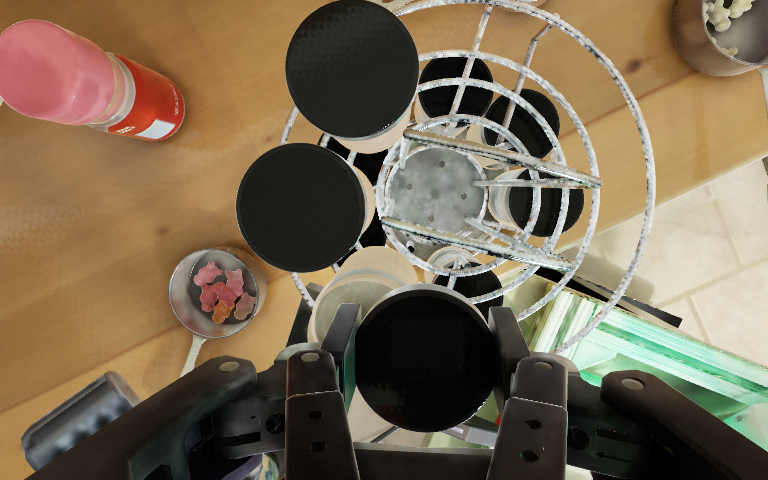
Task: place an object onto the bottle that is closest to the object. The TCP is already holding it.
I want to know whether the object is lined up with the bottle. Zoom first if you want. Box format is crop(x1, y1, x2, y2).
crop(210, 150, 540, 480)
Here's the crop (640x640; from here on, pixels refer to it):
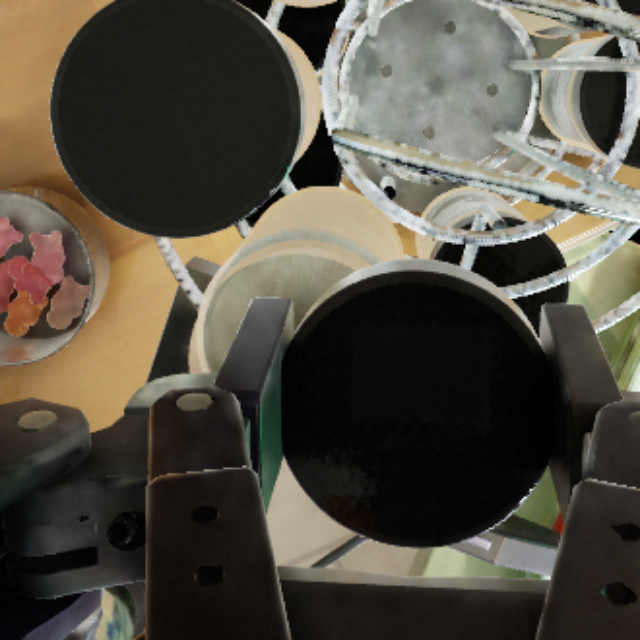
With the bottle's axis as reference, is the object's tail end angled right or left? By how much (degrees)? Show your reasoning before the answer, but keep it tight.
Leading end at (415,389)
10 mm back along its center line: (414,407)
If it were straight, that would be at (418,410)
The difference has a component of 4.2 px left
At about 6.28 px/mm, that's 4.2 / 6.28 = 0.7 mm
Its tail end leans asin(0.7 / 10) = 4° that way, so its leading end points right
So: Left, 4 degrees
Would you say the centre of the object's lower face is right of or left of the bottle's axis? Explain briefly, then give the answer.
Leading end at (415,389), bottle at (303,341)
Gap along the axis ≈ 23.3 mm
Pushed straight on, it lands at (409,349)
Its miss has a component of 105.8 px right
Scale that way ≈ 5.12 px/mm
Offset = 105.8 / 5.12 = 20.7 mm
So: Right
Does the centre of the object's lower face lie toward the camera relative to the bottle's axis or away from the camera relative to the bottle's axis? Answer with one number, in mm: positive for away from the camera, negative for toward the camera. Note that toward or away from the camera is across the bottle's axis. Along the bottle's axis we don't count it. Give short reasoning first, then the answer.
Leading end at (415,389), bottle at (303,341)
Gap along the axis ≈ 23.3 mm
Pushed straight on, it lands at (409,349)
Its miss has a component of 2.1 px away from the camera
Scale that way ≈ 4.99 px/mm
Offset = 2.1 / 4.99 = 0.4 mm
So: 0.4
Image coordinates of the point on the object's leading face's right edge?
(549,399)
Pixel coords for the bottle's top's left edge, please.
(207,336)
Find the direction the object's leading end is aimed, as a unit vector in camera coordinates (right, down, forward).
[0.10, -0.07, 0.99]
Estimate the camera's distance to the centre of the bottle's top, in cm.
18.6 cm
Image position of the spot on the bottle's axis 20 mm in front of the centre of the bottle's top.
(295,374)
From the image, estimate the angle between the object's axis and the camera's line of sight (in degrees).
17 degrees
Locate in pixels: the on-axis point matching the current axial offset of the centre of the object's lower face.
(294,380)
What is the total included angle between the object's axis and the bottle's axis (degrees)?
4 degrees
